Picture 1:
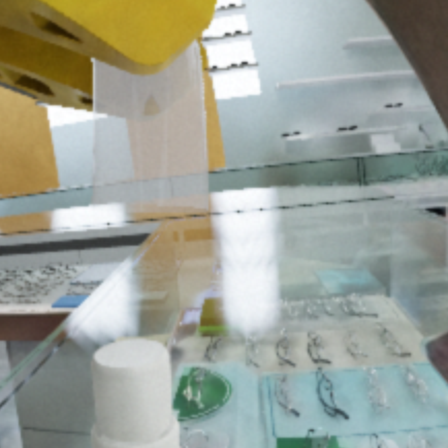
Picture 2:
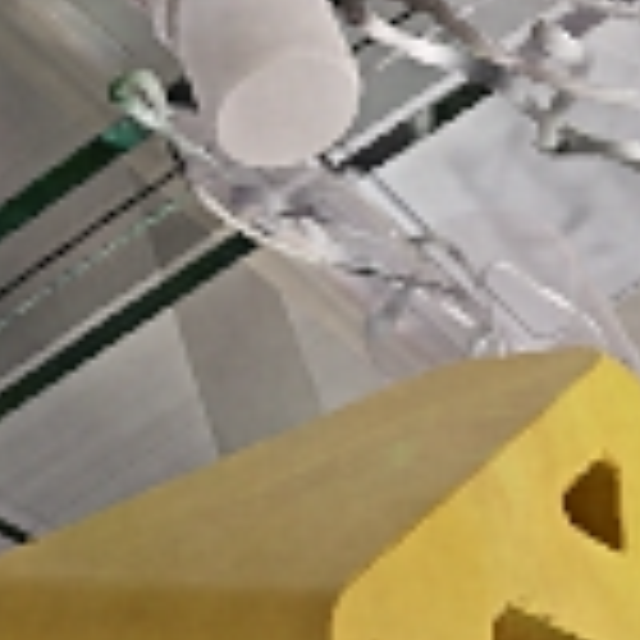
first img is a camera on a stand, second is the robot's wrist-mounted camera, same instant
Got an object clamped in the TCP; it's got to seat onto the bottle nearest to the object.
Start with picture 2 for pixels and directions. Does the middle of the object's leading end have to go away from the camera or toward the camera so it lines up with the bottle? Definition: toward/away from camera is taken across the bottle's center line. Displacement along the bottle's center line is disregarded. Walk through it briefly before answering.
Picture 2: leading end at [472, 305], bottle at [287, 114]
Picture 1: leading end at [150, 209], bottle at [129, 352]
Let g be the gap along the axis, d the offset away from picture 2's camera, and s the offset to the right in picture 2
s ≈ 6.9 mm
In picture 2 it looks 17.5 mm out along the axis: 0.72 g + 0.69 d - 0.02 s = 17.5
In picture 1 it looks 18.9 mm out along the axis: 0.92 g - 0.33 d - 0.19 s = 18.9
Solving: g = 22.7 mm, d = 1.9 mm
Answer: toward

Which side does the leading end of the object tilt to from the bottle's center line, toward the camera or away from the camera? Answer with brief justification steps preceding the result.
Leading end at [472, 305]
10 mm back along its center line: [520, 391]
If it were straight, that would be at [522, 413]
The difference has a component of 17.3 px toward the camera
At about 8.06 px/mm, that's 17.3 / 8.06 = 2.1 mm
Its rear end leans asin(2.1 / 10) = 12° that way, so its leading end points away from the camera
Answer: away
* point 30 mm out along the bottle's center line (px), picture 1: [107, 161]
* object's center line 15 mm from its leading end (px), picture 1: [148, 104]
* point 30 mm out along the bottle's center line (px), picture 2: [409, 410]
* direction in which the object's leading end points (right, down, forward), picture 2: [-0.37, -0.54, 0.75]
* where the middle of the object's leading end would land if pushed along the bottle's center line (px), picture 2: [375, 94]
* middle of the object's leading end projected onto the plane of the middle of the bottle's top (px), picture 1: [163, 361]
